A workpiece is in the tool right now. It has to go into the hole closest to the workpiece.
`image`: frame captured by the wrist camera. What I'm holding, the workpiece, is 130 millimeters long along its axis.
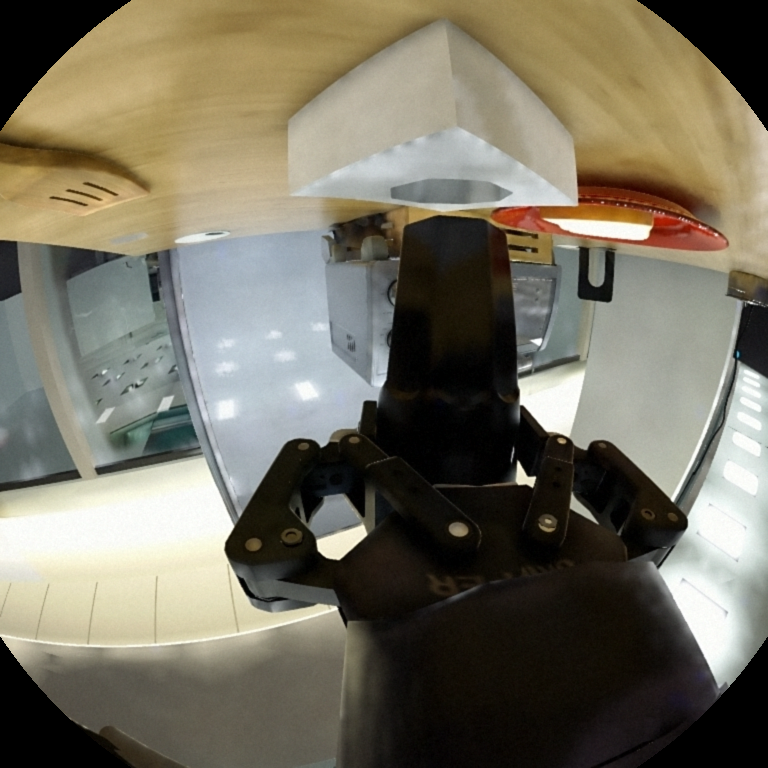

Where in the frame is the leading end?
(453, 234)

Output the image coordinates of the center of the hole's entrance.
(449, 193)

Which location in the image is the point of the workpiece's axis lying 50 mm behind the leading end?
(452, 331)

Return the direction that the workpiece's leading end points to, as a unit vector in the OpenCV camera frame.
[0.03, -0.99, -0.12]

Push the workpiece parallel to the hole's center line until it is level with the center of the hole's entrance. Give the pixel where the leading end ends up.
(451, 197)

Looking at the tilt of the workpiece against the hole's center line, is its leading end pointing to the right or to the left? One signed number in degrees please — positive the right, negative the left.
0

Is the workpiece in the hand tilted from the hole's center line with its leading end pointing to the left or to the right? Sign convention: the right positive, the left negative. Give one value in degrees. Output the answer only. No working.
0

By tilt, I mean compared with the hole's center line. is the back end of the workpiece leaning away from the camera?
no

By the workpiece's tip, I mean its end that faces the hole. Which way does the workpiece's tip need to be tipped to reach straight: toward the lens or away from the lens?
Toward the lens, by 16°.

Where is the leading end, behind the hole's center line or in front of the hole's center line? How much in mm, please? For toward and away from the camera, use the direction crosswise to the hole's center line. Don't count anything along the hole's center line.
Hard to tell from this view: probably between 4.0 mm behind and 15.0 mm behind. I'd look again from closer, or from another side.
